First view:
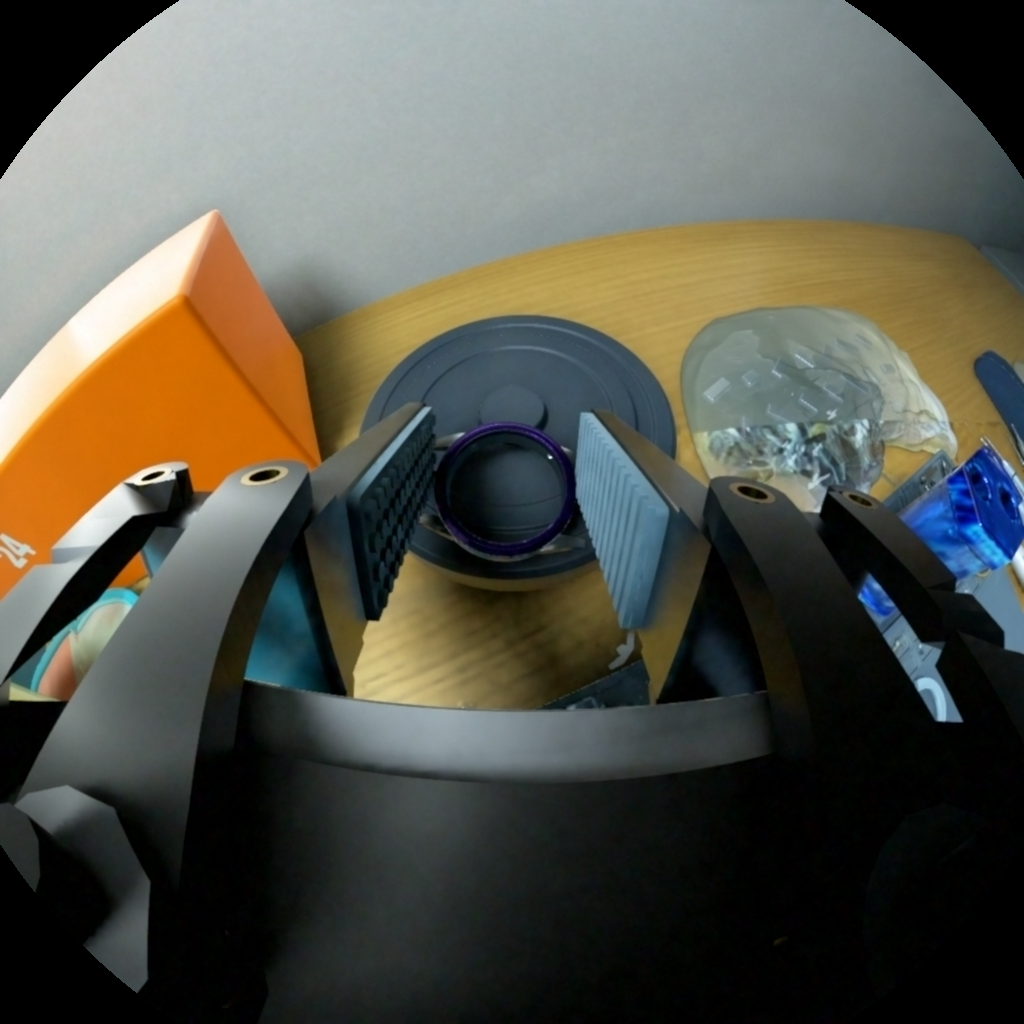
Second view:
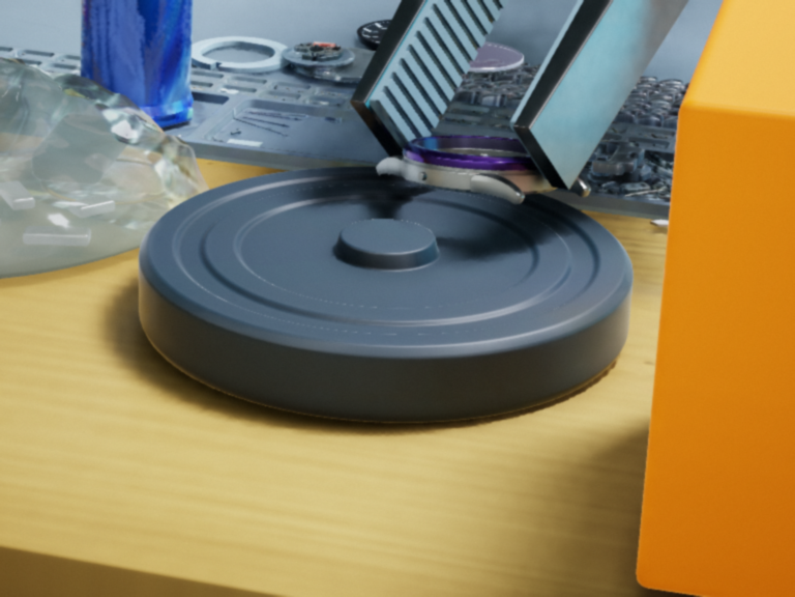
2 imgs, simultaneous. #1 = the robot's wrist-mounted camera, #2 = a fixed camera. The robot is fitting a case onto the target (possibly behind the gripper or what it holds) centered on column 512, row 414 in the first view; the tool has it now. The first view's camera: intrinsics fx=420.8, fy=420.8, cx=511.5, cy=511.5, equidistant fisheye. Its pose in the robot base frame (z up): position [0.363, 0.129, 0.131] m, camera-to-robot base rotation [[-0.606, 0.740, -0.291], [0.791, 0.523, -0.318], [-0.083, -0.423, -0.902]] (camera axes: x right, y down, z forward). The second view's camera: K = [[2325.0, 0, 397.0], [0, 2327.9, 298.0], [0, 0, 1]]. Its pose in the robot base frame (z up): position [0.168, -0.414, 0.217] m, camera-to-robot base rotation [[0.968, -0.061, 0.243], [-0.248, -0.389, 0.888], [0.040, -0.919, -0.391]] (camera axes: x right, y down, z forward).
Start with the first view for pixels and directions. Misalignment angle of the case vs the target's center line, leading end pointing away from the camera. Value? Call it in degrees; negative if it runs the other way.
+10

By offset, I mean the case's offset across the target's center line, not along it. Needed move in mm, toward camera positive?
-33.7 mm

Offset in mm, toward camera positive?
33.7 mm

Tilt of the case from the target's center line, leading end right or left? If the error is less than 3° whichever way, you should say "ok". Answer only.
Left

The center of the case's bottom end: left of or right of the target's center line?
Left

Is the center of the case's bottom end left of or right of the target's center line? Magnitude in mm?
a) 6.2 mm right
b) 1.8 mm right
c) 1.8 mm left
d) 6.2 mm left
d
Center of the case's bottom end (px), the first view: (505, 495)
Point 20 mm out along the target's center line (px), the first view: (507, 374)
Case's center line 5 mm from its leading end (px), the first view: (505, 489)
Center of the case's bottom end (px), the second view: (481, 186)
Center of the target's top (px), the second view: (386, 247)
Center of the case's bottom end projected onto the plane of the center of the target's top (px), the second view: (480, 210)
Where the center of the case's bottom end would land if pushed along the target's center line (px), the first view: (507, 504)
